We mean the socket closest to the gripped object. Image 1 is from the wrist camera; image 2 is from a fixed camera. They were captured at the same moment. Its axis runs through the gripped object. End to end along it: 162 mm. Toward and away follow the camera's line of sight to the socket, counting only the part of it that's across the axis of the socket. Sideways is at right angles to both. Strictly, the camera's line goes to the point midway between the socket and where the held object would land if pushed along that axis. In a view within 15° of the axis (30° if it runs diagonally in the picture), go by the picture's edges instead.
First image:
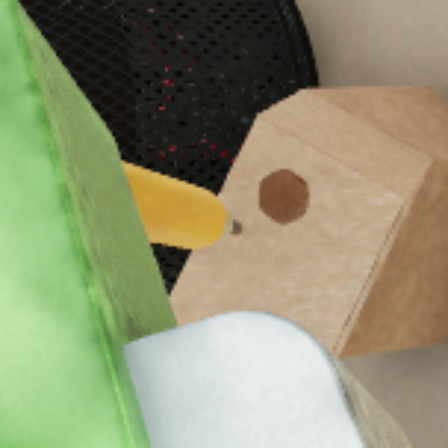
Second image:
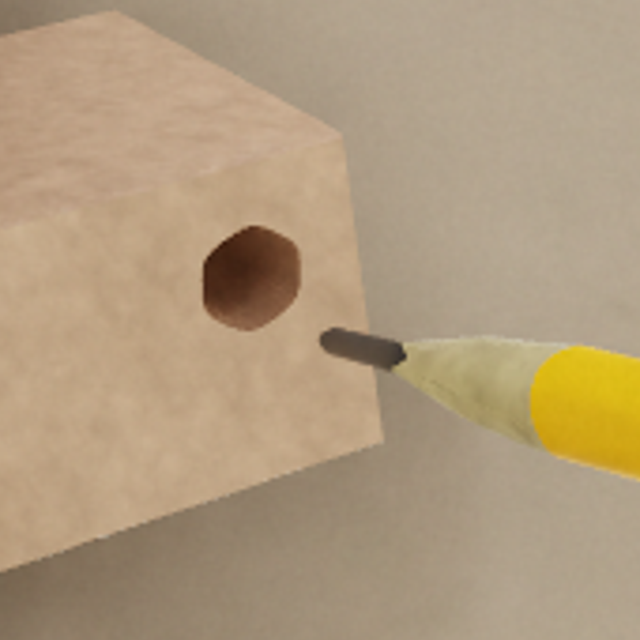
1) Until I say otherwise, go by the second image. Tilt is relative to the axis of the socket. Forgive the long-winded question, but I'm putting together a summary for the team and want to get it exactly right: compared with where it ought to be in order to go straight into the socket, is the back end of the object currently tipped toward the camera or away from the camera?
Away
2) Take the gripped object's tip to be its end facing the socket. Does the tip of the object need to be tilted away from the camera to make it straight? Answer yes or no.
yes
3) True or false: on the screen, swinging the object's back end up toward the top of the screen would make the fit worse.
True
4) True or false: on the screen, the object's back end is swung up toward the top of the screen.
True
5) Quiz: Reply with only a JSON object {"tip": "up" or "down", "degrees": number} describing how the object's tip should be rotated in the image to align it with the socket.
{"tip": "up", "degrees": 12}
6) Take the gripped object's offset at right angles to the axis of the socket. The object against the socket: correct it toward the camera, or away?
away
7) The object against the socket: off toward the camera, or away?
toward the camera
